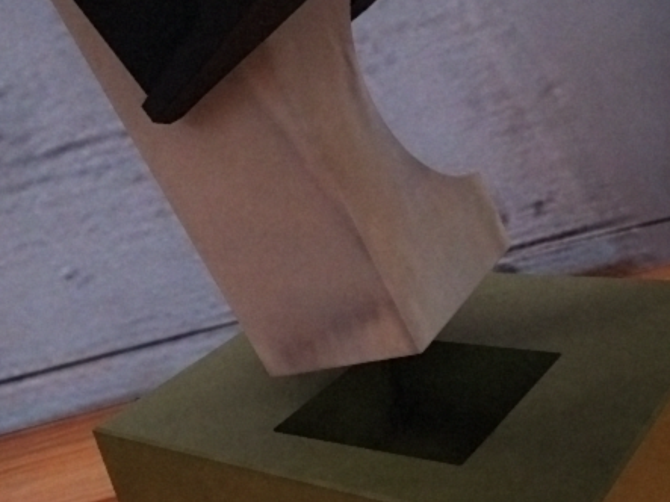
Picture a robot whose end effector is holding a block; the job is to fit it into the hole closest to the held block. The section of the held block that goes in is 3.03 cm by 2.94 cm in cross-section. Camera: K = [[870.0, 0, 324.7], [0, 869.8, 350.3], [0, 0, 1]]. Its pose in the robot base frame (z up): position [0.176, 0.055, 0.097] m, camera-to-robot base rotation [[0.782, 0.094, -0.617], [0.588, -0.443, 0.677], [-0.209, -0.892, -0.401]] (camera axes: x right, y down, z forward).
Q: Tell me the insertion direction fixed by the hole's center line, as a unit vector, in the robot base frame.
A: [0.00, 0.00, -1.00]
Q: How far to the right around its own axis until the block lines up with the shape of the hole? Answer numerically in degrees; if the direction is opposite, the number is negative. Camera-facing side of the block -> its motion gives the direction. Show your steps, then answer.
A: Across its bottom, its midline runs from [324, 326] to [471, 297]
Matched to the hole, that would run from [324, 326] to [470, 298]
So it's rolled about 0°
Final answer: 0
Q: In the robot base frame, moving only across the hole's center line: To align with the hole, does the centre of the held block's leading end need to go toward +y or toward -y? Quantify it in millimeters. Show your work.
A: Move to the right ≈ 1.7 mm, along [0.80, 0.60, 0.00]
Move away from the viewer ≈ -7.5 mm, along [-0.60, 0.80, 0.00]
y: 1.7 × 0.6 + -7.5 × 0.8 = -5.0 mm
Final answer: -y, 5.0 mm
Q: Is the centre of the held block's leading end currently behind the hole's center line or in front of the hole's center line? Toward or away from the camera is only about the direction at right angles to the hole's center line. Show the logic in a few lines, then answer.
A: Bottom at [391, 313], hole at [418, 391]
Gap along the axis ≈ 10.1 mm
Pushed straight in, it lands at [403, 371]
Its miss has a component of 22.3 px away from the viewer
Scale that way ≈ 2.96 px/mm
Offset = 22.3 / 2.96 = 7.5 mm
Final answer: behind
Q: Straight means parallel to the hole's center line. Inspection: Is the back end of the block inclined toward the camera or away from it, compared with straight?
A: The back end is inclined 2° away from the camera.
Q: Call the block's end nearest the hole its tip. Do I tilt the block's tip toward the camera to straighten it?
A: No.
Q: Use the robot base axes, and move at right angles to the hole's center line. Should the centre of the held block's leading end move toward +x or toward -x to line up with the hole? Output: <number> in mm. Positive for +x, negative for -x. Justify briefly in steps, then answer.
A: Move to the right ≈ 1.7 mm, along [0.80, 0.60, 0.00]
Move away from the viewer ≈ -7.5 mm, along [-0.60, 0.80, 0.00]
x: 1.7 × 0.8 + -7.5 × -0.6 = 5.9 mm
Final answer: 5.9
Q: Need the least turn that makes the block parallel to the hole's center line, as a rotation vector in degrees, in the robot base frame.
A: [-8, 14, 0]
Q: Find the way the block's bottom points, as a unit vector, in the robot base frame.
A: [0.24, 0.13, -0.96]
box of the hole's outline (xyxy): [271, 335, 563, 468]
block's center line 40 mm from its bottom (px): [262, 68]
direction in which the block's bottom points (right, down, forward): [0.47, 0.82, 0.33]
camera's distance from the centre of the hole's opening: 13.0 cm
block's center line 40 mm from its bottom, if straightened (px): [338, 40]
